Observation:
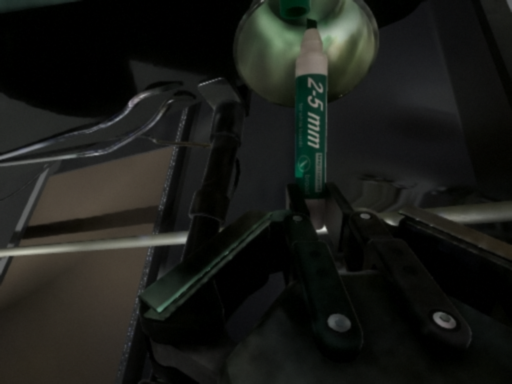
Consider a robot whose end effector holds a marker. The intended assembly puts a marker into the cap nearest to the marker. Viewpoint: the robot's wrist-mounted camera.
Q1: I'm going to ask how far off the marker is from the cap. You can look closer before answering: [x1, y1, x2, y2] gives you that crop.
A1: [270, 0, 380, 110]
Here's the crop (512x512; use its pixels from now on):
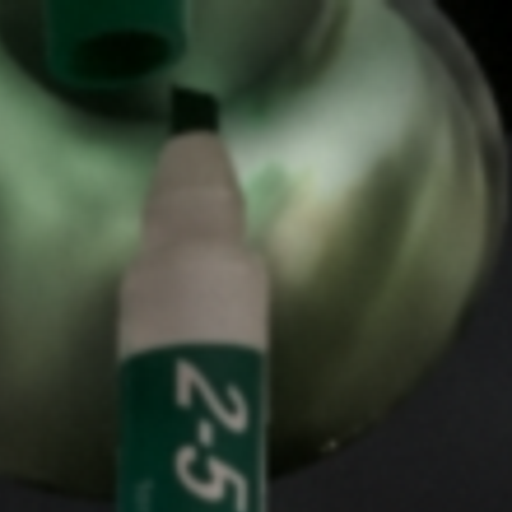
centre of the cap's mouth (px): (117, 57)
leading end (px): (189, 85)
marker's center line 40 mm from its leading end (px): (185, 446)
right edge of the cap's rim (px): (171, 49)
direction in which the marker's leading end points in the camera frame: [-0.01, -0.99, -0.10]
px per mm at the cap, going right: 8.7
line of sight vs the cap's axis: 66°
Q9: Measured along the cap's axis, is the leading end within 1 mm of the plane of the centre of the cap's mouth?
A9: no
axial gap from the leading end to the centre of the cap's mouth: 5.5 mm
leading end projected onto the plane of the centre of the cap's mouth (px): (187, 34)
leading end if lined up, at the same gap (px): (119, 106)
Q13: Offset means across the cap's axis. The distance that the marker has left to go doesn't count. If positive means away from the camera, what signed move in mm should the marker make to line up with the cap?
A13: +3.0 mm
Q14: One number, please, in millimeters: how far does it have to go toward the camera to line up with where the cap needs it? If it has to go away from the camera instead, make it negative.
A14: -3.0 mm
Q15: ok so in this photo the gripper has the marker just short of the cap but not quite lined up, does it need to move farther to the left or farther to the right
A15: farther to the left
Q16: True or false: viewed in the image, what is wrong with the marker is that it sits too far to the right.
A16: True
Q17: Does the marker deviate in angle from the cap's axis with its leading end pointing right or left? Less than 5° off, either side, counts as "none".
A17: none
